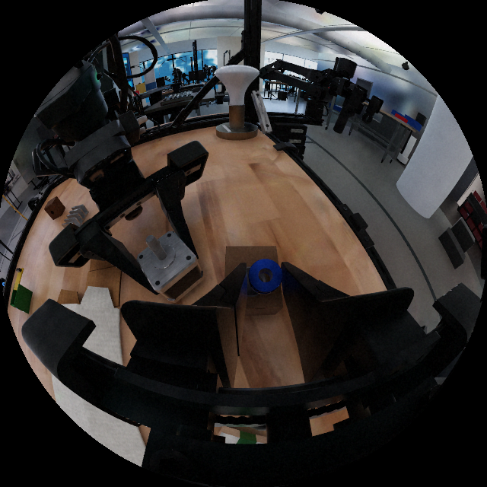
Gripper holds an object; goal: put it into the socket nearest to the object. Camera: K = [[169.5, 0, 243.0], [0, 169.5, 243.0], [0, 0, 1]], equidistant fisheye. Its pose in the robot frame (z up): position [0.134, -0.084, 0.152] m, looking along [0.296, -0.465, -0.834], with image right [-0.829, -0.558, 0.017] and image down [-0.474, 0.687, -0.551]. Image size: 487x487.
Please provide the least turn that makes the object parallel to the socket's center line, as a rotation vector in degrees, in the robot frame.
[11, 3, 0]
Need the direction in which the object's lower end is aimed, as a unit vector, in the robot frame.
[0.05, -0.19, -0.98]
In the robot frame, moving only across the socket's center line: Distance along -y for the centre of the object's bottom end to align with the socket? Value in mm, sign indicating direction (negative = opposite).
-0.2
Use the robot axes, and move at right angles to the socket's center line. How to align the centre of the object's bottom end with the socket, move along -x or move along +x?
+x
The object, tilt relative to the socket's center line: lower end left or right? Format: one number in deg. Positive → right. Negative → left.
1
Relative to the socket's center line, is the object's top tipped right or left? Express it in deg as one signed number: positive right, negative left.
-1
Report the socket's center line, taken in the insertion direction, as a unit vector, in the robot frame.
[0.00, 0.00, -1.00]
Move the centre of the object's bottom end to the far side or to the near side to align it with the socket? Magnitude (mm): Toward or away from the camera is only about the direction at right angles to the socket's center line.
far side, 2.8 mm
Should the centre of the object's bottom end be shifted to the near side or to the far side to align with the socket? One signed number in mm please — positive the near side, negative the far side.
-2.8
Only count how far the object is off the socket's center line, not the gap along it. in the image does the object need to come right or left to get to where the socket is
left
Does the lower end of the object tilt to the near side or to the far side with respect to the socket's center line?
far side
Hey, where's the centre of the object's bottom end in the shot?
x=264, y=279
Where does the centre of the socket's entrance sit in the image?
x=250, y=281
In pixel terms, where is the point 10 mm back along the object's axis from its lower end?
x=265, y=276
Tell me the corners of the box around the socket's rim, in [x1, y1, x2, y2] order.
[235, 267, 265, 295]
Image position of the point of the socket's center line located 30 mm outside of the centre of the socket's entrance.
x=253, y=263
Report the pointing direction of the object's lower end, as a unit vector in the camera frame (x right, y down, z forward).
[0.05, 0.39, 0.92]
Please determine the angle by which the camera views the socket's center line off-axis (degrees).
21 degrees
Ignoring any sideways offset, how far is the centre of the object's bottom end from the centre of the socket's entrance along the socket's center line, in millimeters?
16.2 mm
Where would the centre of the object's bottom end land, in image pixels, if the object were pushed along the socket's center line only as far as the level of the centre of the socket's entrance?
x=261, y=287
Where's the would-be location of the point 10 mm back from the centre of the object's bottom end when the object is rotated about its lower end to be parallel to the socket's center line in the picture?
x=266, y=273
